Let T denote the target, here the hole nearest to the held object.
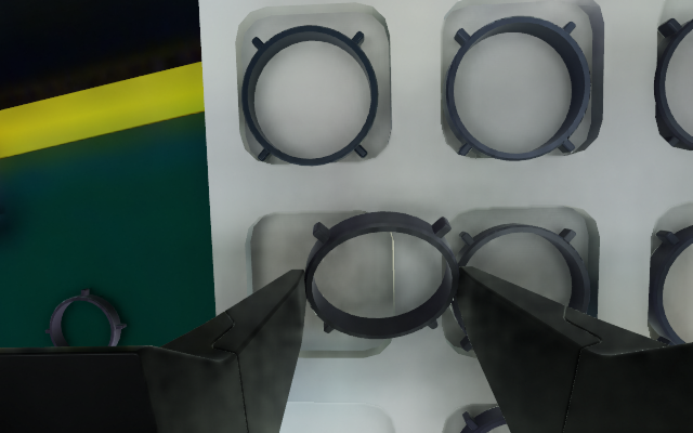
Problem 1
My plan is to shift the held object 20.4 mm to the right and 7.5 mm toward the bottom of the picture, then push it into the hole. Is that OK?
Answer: Not yet. That move goes the wrong way. Tilt the held object's rear end 3.2 degrees to the left and 28.4 degrees toward the top of the picture, pivoting on its leading end. Move the held object 20.4 mm to the left and 7.5 mm toward the bottom of the picture. Then slide it straight in.
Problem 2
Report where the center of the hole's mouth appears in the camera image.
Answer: (319, 285)
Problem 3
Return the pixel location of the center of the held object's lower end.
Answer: (379, 272)
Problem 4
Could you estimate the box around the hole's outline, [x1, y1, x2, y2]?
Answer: [243, 208, 396, 358]
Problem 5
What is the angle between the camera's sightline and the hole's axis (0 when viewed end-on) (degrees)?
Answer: 16.2
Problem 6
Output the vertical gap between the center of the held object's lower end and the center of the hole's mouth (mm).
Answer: 11.5
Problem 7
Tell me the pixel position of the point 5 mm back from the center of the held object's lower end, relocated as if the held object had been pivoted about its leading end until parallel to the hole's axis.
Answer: (380, 275)
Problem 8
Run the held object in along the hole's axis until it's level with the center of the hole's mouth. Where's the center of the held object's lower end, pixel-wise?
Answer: (378, 265)
